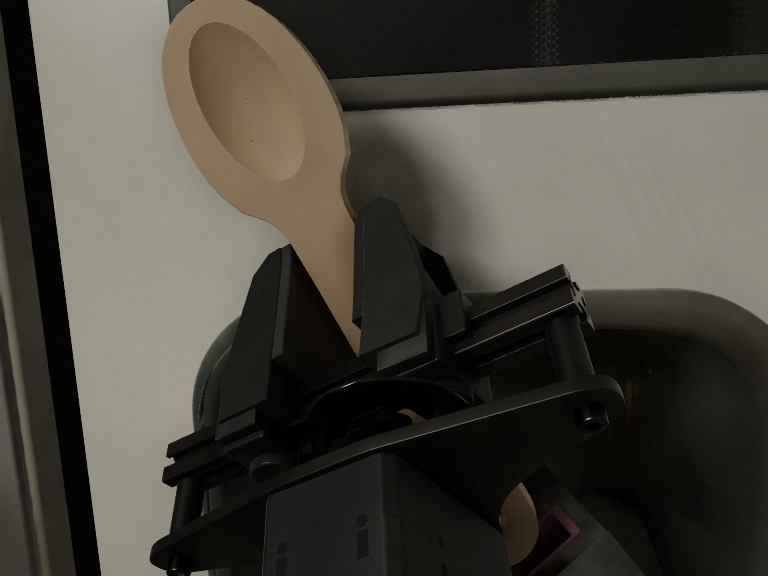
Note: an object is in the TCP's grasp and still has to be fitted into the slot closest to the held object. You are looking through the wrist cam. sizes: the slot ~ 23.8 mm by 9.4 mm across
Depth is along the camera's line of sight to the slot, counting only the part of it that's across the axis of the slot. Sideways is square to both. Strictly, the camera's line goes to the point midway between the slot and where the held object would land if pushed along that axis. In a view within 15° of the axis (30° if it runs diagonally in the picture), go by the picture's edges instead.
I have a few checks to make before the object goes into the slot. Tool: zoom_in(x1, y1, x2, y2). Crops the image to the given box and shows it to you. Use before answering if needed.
zoom_in(450, 426, 600, 576)
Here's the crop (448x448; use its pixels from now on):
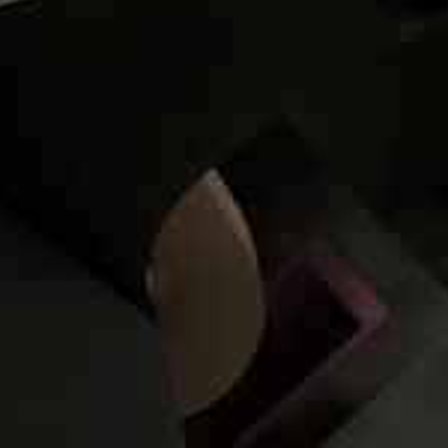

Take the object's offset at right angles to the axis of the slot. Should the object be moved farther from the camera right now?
Yes

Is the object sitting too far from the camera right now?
No

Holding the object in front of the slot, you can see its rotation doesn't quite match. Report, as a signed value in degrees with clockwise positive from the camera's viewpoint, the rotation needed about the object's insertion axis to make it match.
-16 degrees

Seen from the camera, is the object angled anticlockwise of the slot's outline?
No

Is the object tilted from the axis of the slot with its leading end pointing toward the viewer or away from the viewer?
toward
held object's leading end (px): (187, 390)
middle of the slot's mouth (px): (233, 382)
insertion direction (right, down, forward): [0.56, 0.67, 0.49]
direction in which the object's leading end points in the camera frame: [0.49, 0.86, 0.15]
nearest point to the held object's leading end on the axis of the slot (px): (195, 341)
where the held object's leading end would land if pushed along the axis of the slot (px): (226, 430)
